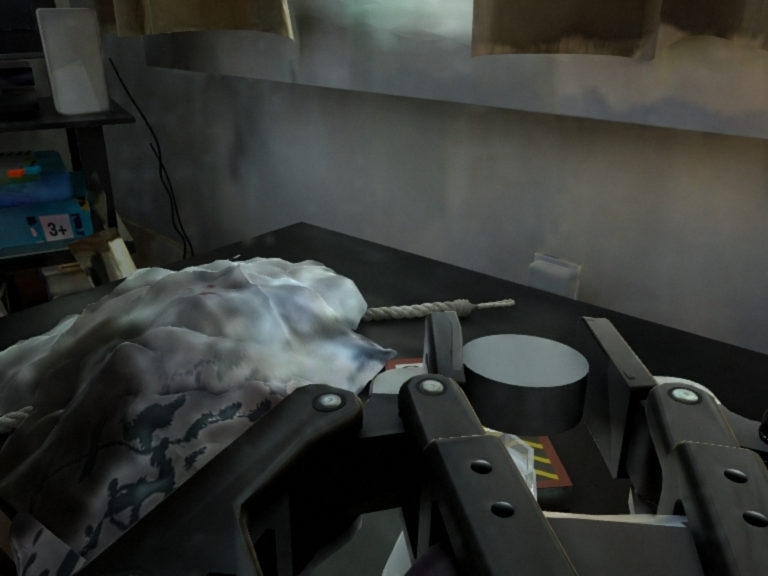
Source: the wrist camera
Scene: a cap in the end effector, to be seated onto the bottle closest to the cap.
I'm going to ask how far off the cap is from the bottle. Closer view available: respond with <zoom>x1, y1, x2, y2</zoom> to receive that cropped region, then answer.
<zoom>370, 306, 640, 576</zoom>
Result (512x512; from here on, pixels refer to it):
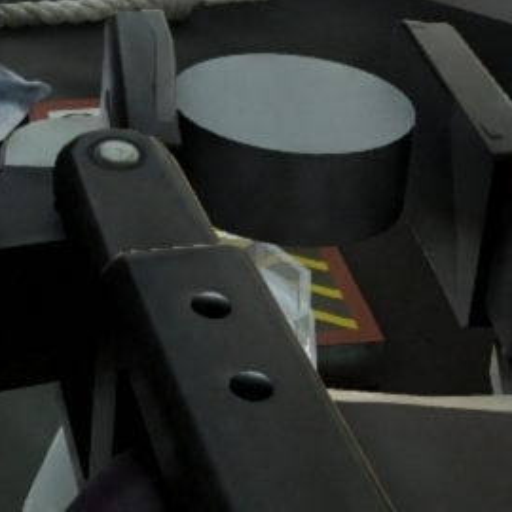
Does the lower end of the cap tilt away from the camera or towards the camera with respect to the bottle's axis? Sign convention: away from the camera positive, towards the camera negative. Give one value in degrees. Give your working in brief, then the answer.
If it were straight, the cap would be seen about 58° from end-on
It's seen about 63° from end-on
Its top leans 63 - 58 = 5° away from the camera, so its lower end points towards the camera
Answer: -5
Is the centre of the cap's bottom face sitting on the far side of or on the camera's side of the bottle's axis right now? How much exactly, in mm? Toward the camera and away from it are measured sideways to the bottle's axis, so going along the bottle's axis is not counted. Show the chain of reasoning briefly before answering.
Lower end at (282, 186), bottle at (225, 280)
Gap along the axis ≈ 20.4 mm
Pushed straight on, it lands at (270, 316)
Its miss has a component of 30.3 px towards the camera
Scale that way ≈ 4.61 px/mm
Offset = 30.3 / 4.61 = 6.6 mm
Answer: 6.6 mm to the camera's side
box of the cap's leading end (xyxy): [165, 134, 403, 247]
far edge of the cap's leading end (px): (284, 135)
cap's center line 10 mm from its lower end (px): (289, 113)
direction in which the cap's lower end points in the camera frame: [-0.02, 0.95, 0.32]
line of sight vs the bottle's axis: 53°
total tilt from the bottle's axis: 5°
